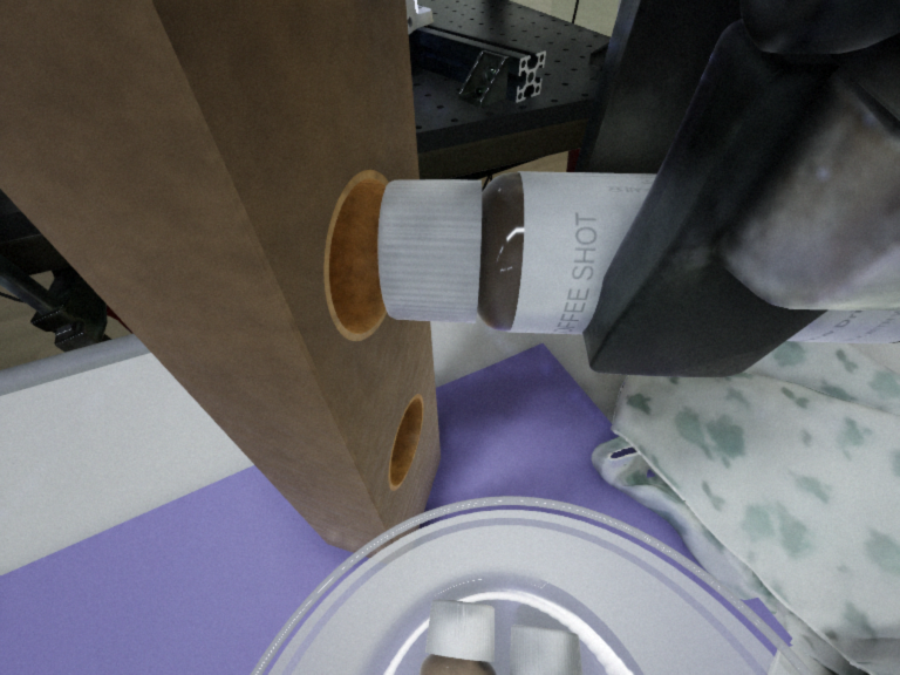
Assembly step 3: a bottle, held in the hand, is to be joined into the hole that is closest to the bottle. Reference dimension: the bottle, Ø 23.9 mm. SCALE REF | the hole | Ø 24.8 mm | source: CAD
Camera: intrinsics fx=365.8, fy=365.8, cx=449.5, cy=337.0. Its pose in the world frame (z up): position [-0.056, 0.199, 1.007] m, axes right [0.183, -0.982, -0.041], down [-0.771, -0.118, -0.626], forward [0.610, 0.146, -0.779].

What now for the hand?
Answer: Swing the bottle's tail end 7.1° toward the bottom of the picture and 11.5° nearer to the camera, pivoting on its leading end. Move the bottle 2 mm toward the bottom of the picture and 2 mm further from the camera. Then push it straight in.
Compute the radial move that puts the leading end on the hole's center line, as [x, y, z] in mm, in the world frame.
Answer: [0.0, 0.0, -2.3]
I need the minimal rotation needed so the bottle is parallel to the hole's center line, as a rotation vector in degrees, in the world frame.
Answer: [-2, 0, -13]
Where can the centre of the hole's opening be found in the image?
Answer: [370, 260]
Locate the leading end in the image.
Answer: [391, 252]
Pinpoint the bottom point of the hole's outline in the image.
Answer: [362, 333]
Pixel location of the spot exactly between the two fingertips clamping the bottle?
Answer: [634, 282]
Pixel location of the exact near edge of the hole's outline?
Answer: [329, 255]
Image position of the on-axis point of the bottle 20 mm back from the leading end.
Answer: [519, 255]
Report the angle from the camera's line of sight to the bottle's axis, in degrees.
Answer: 79.1°
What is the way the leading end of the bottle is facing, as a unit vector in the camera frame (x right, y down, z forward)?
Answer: [-1.00, -0.03, 0.03]
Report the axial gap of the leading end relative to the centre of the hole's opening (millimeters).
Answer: 4 mm
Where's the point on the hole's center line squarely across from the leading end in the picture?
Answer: [393, 263]
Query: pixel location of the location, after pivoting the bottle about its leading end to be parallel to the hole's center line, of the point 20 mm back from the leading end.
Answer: [518, 271]
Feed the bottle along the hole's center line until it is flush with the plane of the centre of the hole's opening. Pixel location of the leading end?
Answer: [367, 248]
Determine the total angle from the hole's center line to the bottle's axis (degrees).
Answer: 13.5°
